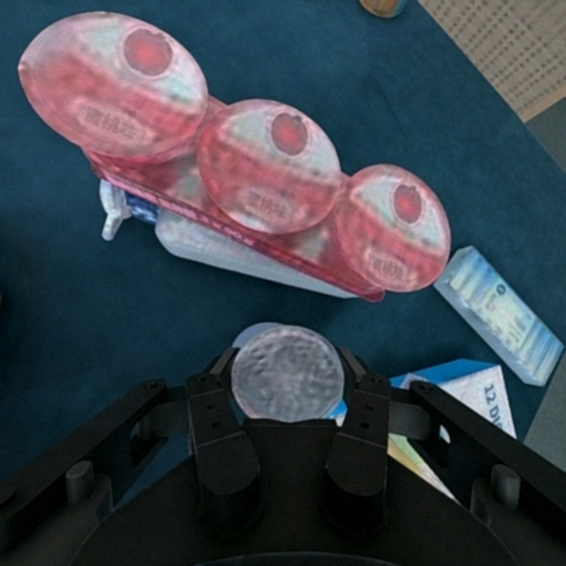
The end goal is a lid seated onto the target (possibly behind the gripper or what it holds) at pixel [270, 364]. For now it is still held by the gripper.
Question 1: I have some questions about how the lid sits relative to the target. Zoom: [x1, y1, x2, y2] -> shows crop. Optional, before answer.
[200, 300, 380, 480]
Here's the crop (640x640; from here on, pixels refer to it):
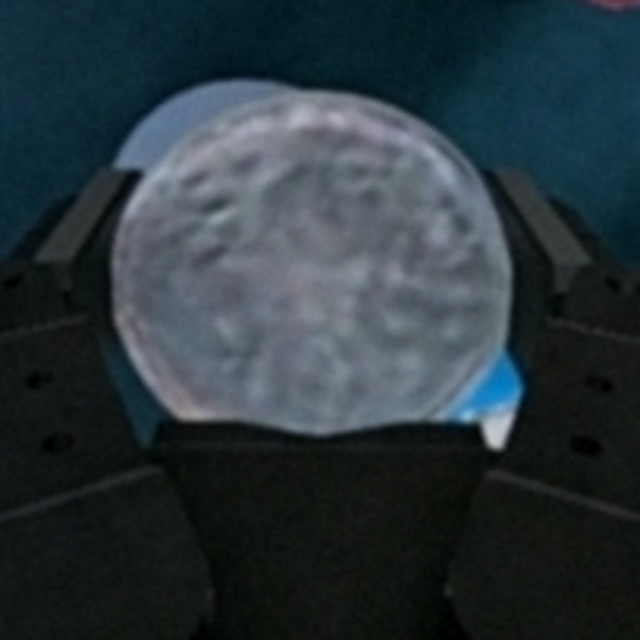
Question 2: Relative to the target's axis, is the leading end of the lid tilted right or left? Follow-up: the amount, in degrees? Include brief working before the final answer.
Leading end at (309, 271)
10 mm back along its center line: (310, 311)
If it were straight, that would be at (326, 287)
The difference has a component of 14.6 px left
At about 6.6 px/mm, that's 14.6 / 6.6 = 2.2 mm
Its tail end leans asin(2.2 / 10) = 13° that way, so its leading end points right
Final answer: 13° right
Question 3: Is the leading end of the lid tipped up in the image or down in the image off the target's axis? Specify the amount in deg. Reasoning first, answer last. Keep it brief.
Leading end at (309, 271)
10 mm back along its center line: (310, 311)
If it were straight, that would be at (326, 287)
The difference has a component of 25.0 px down in the image
At about 7.16 px/mm, that's 25.0 / 7.16 = 3.5 mm
Its tail end leans asin(3.5 / 10) = 20° that way, so its leading end points up in the image
Final answer: 20° up
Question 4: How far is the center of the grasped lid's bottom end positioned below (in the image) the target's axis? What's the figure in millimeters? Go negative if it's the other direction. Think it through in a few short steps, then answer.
Leading end at (309, 271), target at (250, 230)
Gap along the axis ≈ 37.4 mm
Pushed straight on, it lands at (263, 226)
Its miss has a component of 3.7 px up in the image
Scale that way ≈ 5.17 px/mm
Offset = 3.7 / 5.17 = 0.7 mm
Final answer: -0.7
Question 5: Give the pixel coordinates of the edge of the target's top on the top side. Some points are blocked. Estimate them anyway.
(251, 79)
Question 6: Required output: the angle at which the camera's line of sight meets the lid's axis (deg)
34
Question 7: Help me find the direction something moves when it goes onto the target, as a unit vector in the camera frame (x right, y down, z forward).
[-0.23, 0.14, 0.96]
